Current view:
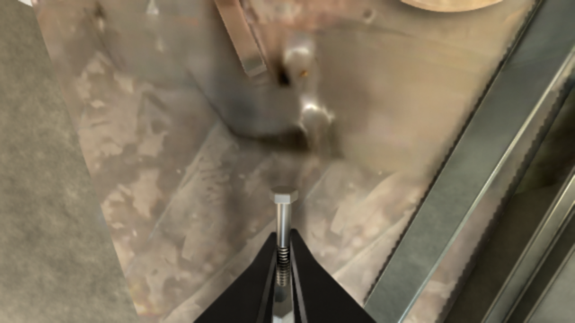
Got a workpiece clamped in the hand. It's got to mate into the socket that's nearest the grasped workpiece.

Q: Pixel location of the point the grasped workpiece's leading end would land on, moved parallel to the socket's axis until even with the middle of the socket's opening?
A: (282, 294)

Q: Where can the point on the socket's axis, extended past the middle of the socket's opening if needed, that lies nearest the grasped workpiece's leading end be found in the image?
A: (279, 281)

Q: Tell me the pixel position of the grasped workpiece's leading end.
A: (283, 281)

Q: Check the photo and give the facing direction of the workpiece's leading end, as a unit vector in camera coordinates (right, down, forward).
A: [0.00, 0.98, 0.19]

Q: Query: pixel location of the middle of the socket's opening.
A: (277, 294)

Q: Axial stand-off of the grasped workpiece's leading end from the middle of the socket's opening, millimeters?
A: 8 mm

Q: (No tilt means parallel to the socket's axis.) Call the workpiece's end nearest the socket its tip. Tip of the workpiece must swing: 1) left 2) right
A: 1

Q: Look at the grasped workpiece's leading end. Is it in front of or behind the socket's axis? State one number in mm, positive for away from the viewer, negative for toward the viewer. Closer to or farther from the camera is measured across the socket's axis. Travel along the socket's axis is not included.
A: 0

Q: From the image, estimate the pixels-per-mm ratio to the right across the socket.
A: 1.8

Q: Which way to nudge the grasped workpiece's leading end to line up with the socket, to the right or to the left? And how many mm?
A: left, 2 mm

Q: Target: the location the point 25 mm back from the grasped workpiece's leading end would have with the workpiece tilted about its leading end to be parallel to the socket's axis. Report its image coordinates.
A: (287, 241)
